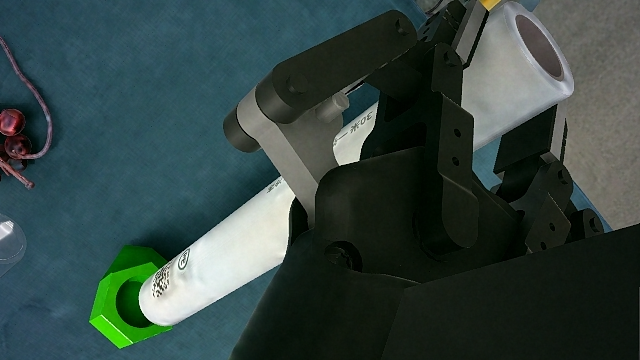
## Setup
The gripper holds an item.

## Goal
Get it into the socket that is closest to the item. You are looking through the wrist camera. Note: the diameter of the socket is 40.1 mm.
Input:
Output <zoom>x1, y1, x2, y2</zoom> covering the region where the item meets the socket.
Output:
<zoom>90, 180, 270, 360</zoom>
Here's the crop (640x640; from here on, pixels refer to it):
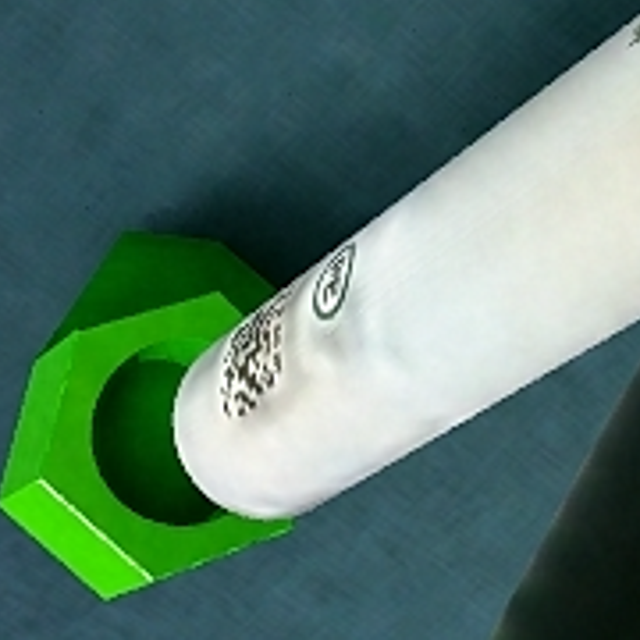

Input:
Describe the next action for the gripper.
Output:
Tilt the item's tail end 4 degrees down in the image and 7 degrees toward the camera, pivoting on its leading end. Move the item 6.5 mm up in the image and 2.2 mm toward the camera. Then guide it straight in.

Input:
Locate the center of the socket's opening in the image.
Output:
(186, 430)

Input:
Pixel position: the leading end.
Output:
(265, 424)

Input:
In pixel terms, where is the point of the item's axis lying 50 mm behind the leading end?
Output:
(379, 348)

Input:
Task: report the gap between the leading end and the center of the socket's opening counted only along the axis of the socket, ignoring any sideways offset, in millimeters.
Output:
34.0 mm

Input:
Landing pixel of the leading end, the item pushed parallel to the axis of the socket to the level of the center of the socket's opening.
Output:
(209, 452)
